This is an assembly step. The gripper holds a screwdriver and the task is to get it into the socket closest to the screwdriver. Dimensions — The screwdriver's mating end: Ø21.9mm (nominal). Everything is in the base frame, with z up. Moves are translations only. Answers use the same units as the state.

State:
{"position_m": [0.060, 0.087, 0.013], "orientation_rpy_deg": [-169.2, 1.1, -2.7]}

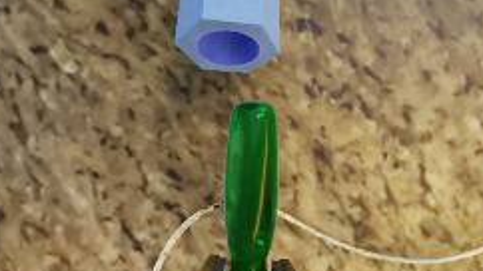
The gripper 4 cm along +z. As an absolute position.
[0.060, 0.087, 0.053]
